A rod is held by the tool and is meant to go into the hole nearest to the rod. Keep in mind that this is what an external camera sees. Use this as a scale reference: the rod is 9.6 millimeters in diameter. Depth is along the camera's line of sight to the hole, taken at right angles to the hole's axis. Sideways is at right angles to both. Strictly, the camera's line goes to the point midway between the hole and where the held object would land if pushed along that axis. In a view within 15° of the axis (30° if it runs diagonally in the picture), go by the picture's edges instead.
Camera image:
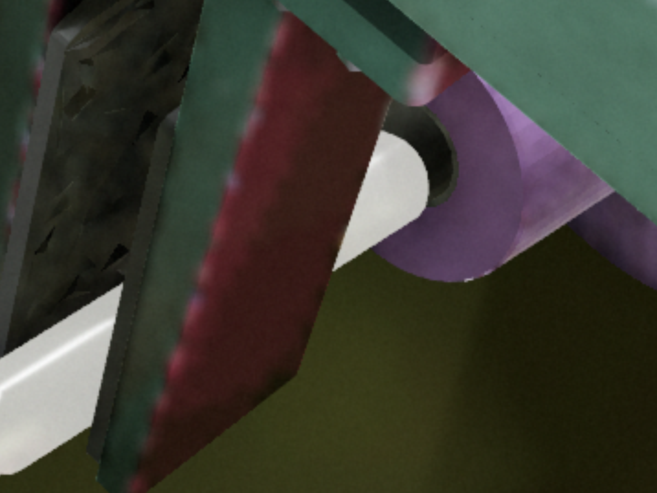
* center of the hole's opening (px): (409, 150)
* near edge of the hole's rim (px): (441, 130)
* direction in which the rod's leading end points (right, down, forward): [0.62, -0.41, 0.67]
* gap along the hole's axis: 2 mm
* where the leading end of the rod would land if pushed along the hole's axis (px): (407, 164)

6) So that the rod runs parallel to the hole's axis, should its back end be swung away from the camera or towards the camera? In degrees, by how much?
0°

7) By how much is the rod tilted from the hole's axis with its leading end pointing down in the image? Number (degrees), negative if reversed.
0

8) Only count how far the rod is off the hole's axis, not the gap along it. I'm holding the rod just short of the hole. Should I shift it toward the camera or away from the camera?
I should shift it toward the camera.

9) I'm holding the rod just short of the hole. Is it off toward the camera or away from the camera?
It's off away from the camera.
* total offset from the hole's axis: 2 mm
